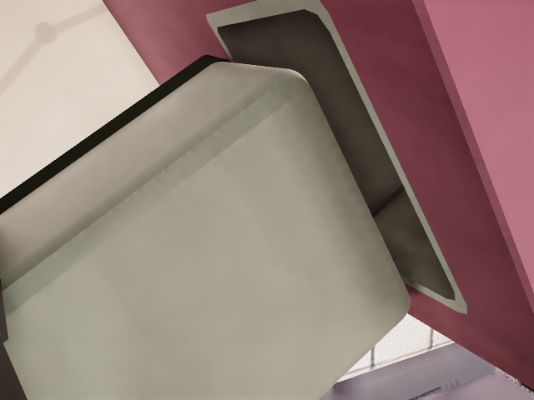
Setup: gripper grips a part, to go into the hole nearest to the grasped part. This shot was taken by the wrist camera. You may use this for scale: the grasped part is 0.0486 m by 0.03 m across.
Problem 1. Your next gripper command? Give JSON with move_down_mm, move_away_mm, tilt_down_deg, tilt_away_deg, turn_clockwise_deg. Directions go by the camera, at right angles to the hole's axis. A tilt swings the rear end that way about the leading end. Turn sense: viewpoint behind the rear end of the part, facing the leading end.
{"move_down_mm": 0.0, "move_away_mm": -7.1, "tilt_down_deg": 1, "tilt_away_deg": -1, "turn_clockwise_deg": -5}
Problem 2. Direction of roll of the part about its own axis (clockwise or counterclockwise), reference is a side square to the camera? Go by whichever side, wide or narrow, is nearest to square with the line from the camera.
Clockwise
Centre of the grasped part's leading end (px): (315, 177)
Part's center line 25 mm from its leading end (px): (199, 272)
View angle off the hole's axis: 68°
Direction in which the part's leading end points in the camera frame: [0.76, -0.62, 0.22]
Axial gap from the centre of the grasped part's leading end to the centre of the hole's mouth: 1.4 mm
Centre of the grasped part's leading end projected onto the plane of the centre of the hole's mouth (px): (322, 171)
